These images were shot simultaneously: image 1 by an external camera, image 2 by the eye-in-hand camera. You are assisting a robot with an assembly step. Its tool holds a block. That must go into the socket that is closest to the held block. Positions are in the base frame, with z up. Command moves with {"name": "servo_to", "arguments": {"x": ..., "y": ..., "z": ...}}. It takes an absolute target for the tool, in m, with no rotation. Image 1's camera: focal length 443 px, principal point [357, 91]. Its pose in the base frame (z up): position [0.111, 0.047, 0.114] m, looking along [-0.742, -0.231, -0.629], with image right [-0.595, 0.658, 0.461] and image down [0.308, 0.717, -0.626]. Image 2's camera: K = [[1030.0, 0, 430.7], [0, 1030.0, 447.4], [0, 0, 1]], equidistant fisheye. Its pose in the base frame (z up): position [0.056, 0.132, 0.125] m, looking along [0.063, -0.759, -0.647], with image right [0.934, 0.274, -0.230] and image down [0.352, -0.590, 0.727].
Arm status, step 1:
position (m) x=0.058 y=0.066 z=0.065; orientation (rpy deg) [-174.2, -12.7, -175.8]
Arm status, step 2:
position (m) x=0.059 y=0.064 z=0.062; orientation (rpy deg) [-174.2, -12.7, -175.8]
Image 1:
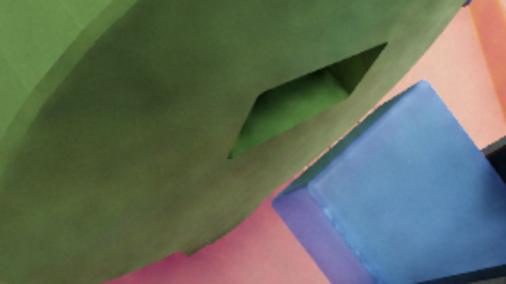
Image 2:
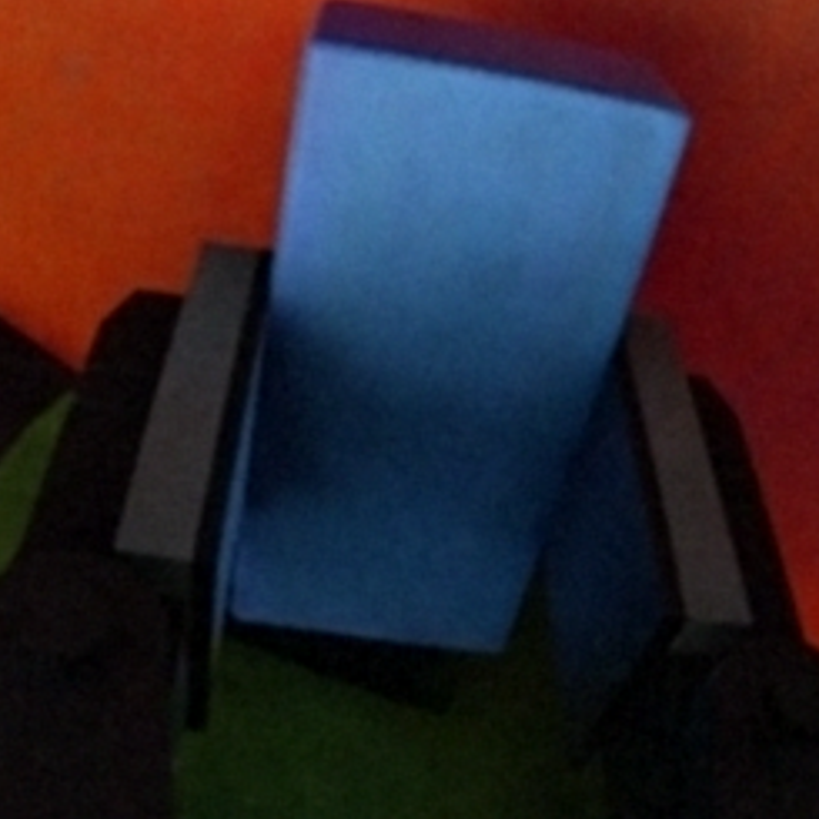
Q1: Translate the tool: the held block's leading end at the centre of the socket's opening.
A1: {"name": "servo_to", "arguments": {"x": 0.057, "y": 0.054, "z": 0.060}}

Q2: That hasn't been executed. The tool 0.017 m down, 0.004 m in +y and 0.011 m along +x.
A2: {"name": "servo_to", "arguments": {"x": 0.070, "y": 0.068, "z": 0.045}}
